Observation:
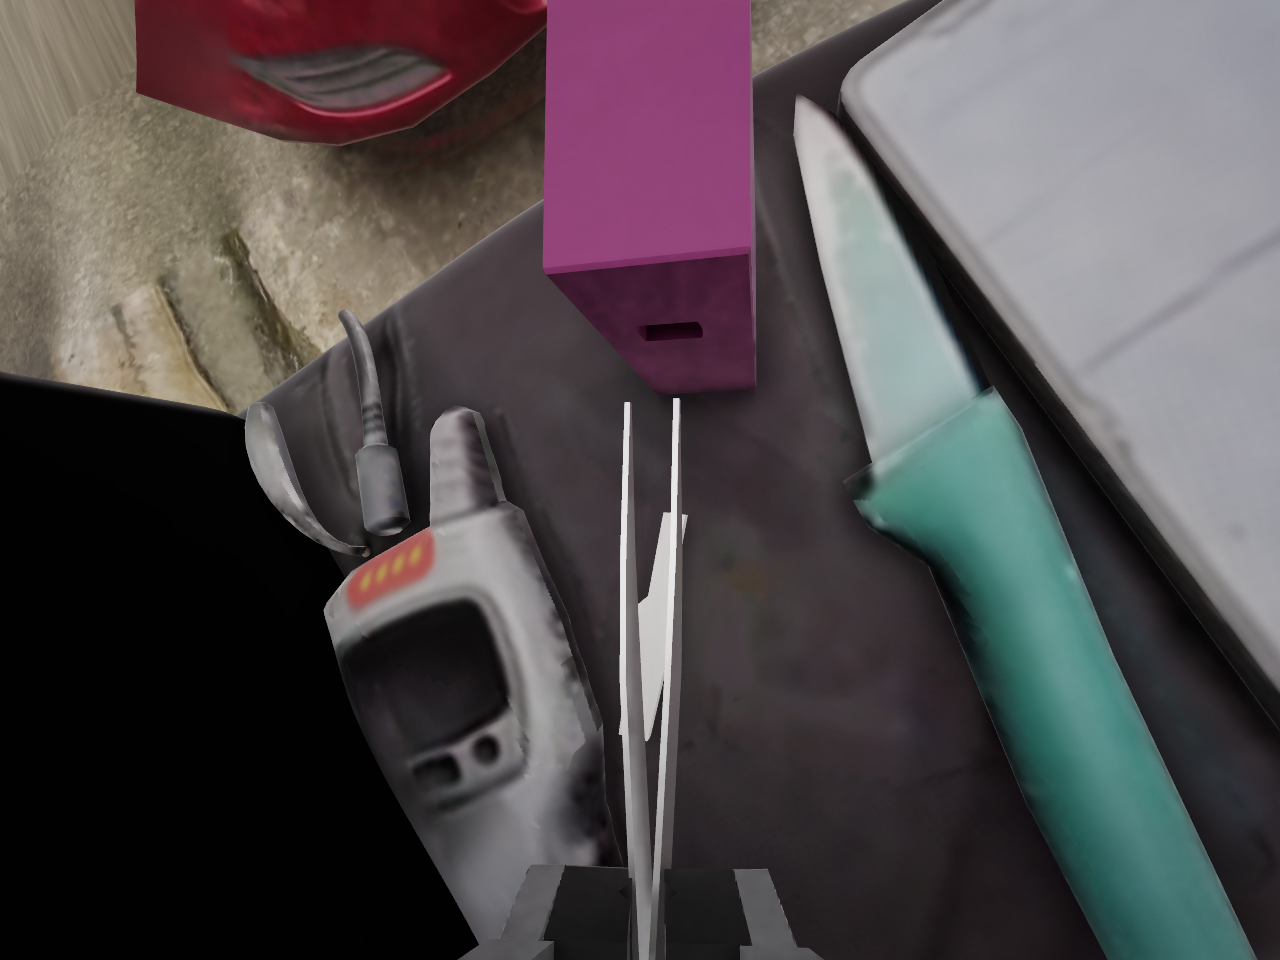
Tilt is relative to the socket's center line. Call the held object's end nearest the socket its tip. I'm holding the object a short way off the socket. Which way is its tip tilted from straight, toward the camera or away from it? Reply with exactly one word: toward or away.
away
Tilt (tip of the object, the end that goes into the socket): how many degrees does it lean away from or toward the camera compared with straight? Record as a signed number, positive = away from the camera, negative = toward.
6°
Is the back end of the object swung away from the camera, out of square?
No
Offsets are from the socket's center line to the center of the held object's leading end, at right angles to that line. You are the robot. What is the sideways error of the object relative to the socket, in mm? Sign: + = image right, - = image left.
-3 mm
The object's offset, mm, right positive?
-3 mm
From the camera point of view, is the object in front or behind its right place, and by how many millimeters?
Behind, 2 mm
